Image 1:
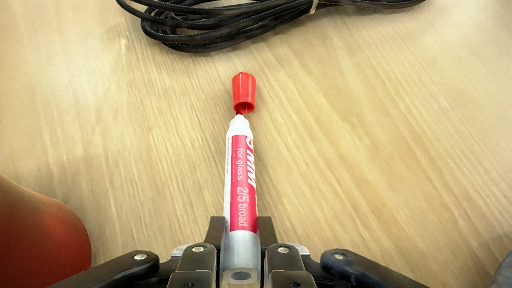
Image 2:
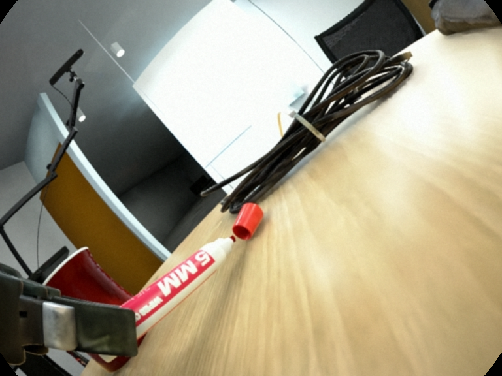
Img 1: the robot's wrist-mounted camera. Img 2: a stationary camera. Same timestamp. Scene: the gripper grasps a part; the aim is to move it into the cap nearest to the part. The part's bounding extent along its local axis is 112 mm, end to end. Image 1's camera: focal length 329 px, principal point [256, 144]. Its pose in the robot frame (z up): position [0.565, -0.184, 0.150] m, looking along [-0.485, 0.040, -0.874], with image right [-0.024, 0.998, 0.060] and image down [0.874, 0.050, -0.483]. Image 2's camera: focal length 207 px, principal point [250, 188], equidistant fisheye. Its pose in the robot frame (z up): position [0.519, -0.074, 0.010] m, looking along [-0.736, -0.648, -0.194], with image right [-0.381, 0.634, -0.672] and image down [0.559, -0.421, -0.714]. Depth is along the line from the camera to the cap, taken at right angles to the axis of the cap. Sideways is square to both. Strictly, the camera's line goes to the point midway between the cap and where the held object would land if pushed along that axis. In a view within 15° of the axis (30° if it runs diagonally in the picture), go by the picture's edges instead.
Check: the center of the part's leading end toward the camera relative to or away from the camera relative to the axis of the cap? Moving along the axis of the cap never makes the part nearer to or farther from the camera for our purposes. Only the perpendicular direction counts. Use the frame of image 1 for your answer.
Toward
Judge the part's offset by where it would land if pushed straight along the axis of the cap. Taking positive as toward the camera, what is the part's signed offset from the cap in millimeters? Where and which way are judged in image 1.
+1.6 mm
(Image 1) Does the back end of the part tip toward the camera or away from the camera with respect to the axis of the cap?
Toward
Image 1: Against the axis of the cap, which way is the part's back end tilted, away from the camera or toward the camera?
Toward
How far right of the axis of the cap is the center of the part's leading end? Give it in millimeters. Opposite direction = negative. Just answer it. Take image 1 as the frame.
-4.0
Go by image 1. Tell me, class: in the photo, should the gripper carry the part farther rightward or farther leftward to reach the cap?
It should carry it farther rightward.
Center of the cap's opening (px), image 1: [244, 107]
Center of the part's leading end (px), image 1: [238, 111]
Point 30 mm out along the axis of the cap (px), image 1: [244, 146]
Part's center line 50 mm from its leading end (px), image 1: [238, 167]
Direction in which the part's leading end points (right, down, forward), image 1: [-0.04, -0.71, 0.70]
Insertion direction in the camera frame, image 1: [-0.03, -0.87, 0.48]
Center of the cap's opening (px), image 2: [241, 232]
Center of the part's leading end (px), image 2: [234, 236]
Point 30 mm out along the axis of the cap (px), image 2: [223, 265]
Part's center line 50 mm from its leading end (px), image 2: [183, 279]
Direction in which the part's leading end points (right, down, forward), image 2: [0.52, -0.32, 0.79]
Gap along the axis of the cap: 4.0 mm
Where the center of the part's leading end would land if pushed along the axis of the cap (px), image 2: [236, 232]
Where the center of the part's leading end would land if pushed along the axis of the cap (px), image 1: [238, 106]
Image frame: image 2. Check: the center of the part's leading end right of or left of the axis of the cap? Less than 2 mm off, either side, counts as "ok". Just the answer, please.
Left
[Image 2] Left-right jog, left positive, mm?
-3.0 mm
